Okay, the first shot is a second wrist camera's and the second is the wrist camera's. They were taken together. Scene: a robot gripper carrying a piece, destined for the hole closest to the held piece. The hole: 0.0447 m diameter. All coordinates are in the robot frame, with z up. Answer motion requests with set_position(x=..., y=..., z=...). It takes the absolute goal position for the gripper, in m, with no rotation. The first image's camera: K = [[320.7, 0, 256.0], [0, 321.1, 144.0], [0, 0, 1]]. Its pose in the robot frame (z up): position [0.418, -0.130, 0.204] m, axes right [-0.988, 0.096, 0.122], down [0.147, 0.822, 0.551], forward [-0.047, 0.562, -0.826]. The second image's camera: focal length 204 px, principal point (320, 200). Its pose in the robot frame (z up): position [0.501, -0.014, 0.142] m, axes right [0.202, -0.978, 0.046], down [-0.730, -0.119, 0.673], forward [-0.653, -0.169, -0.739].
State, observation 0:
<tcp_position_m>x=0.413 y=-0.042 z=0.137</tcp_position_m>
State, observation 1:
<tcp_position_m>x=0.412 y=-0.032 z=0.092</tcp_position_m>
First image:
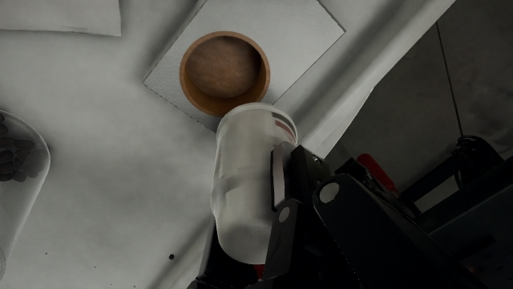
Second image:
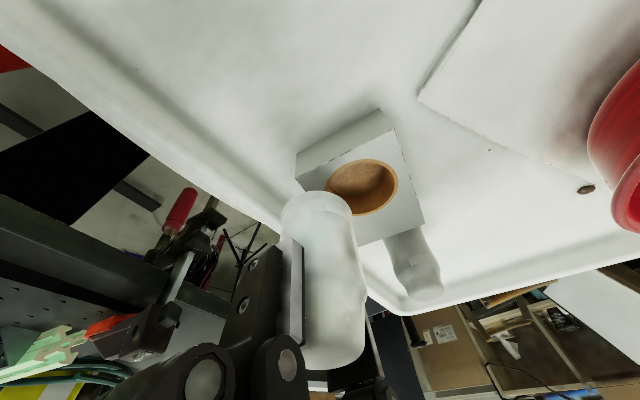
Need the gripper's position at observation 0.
x=0.413 y=-0.042 z=0.137
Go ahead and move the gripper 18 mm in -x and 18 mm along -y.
set_position(x=0.394, y=-0.050, z=0.092)
